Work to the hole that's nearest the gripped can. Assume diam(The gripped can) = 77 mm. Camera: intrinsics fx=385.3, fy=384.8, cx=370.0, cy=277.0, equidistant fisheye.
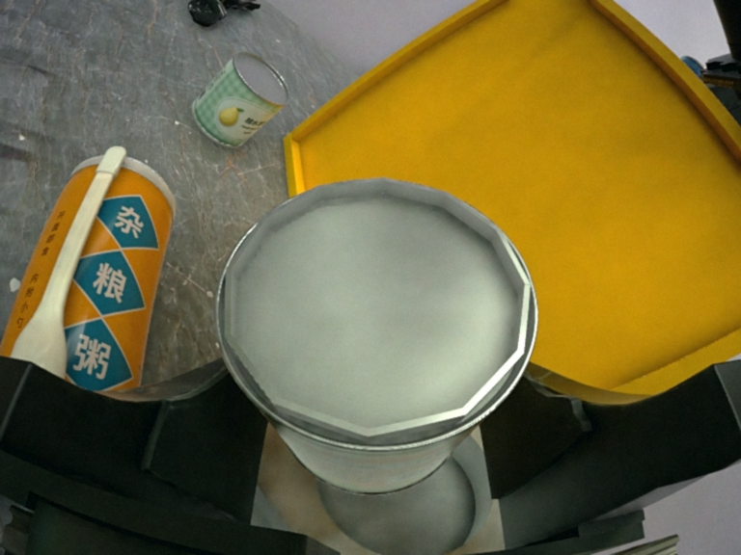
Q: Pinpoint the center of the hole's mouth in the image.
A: (408, 473)
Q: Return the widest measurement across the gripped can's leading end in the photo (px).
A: 186
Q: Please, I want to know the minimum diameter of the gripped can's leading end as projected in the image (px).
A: 172
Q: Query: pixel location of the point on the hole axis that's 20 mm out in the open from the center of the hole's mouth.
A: (420, 449)
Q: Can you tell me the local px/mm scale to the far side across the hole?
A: 1.9
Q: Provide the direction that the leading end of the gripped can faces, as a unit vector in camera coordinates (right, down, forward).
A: [-0.01, 0.61, 0.79]
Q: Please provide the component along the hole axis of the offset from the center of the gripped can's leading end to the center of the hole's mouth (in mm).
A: 21.5
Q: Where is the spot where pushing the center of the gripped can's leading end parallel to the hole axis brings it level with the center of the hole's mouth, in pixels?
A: (364, 432)
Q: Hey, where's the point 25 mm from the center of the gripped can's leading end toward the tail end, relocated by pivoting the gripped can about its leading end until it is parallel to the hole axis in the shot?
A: (382, 360)
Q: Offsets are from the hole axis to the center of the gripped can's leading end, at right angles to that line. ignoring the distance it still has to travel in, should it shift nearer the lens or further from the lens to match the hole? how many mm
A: nearer the lens, 13.9 mm
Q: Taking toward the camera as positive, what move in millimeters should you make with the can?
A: 13.9 mm
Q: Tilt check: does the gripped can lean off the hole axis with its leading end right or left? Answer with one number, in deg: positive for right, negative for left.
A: 1
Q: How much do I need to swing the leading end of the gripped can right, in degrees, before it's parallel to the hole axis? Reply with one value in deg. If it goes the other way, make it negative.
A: -1
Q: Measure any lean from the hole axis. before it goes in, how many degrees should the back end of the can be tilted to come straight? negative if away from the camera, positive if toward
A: -22°
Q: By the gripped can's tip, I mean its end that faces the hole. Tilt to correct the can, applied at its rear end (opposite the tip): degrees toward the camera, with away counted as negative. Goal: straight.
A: -22°
